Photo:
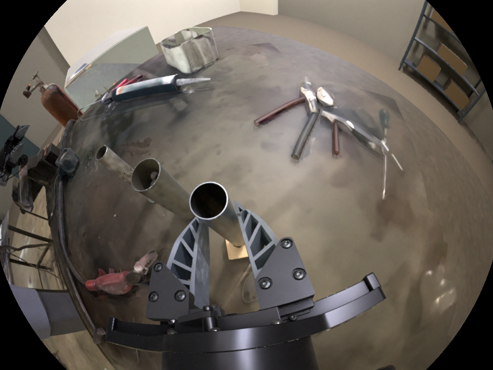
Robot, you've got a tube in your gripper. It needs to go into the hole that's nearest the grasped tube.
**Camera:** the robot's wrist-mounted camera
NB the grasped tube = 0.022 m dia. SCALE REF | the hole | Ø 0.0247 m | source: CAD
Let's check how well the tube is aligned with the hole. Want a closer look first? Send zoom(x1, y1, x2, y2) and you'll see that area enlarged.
zoom(200, 170, 300, 270)
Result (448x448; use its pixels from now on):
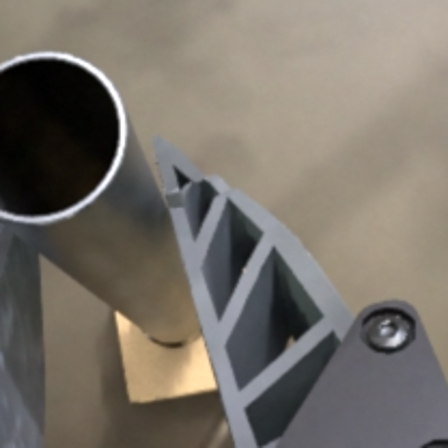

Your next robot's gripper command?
It's lined up and straight, so slide it straight in.

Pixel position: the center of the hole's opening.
[173, 309]

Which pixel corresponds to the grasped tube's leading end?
[171, 307]

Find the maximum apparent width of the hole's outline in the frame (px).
79 px

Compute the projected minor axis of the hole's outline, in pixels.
77 px

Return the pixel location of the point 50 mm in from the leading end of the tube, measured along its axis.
[150, 281]

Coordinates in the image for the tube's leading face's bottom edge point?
[170, 342]

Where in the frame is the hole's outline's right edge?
[213, 308]

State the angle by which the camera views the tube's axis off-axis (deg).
9°

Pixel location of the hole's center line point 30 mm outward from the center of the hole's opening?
[160, 298]

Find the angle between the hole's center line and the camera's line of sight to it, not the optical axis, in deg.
9°

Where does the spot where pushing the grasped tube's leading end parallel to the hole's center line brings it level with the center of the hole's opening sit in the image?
[172, 308]

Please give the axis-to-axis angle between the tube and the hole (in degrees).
2°
